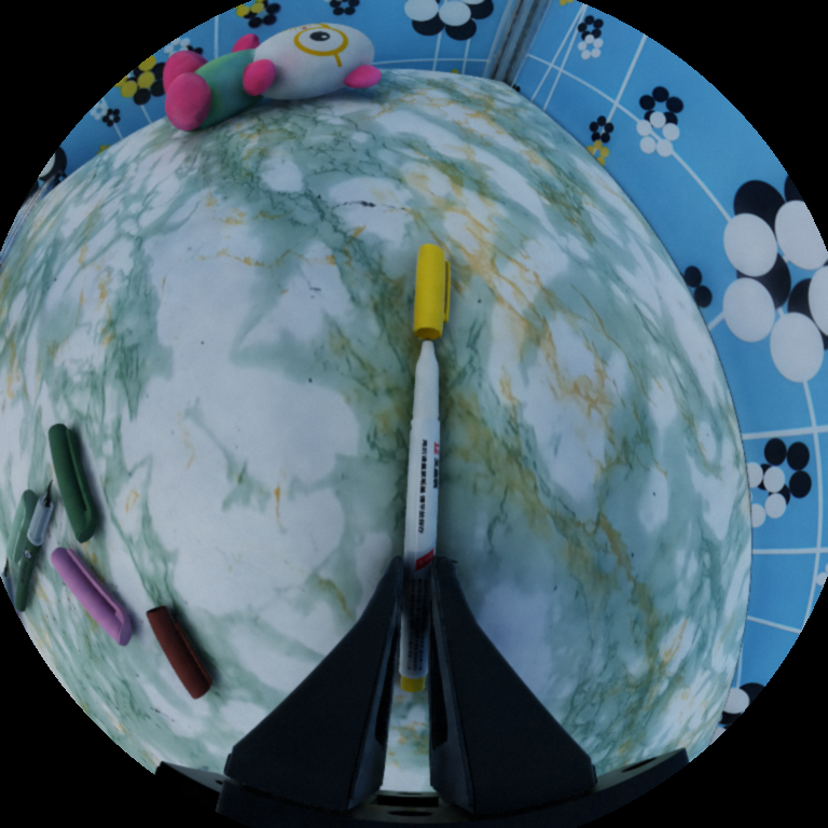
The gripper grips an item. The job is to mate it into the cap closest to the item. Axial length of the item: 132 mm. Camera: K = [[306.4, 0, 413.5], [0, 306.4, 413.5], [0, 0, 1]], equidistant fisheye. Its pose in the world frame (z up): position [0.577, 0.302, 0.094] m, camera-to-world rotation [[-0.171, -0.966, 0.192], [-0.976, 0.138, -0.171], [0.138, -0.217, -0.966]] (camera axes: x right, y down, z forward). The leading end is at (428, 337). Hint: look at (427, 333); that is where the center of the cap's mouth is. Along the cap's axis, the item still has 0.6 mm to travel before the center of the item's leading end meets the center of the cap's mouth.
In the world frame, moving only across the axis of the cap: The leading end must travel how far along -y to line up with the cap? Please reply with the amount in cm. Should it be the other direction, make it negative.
-0.04
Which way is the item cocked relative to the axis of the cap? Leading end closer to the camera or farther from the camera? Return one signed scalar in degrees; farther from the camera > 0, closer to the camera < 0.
2.1
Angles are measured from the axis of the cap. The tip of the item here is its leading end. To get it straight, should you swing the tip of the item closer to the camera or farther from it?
closer
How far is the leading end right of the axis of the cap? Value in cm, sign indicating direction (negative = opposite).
0.01
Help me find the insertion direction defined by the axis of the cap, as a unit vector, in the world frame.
[0.97, -0.23, 0.01]
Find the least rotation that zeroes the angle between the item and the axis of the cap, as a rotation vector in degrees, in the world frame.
[-1, -2, -1]
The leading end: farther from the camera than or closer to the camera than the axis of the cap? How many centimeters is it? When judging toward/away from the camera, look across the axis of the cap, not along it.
0.20 cm farther
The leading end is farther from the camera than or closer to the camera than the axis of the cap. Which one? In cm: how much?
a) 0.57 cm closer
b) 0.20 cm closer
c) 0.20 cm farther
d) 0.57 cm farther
c
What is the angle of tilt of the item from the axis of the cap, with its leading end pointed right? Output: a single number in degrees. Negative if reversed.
-1.0
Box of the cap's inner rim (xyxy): [415, 327, 440, 339]
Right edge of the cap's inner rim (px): (440, 334)
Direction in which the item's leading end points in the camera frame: [0.04, -0.97, 0.25]
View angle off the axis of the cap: 62.3°
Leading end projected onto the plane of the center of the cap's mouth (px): (428, 336)
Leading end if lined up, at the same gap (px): (427, 335)
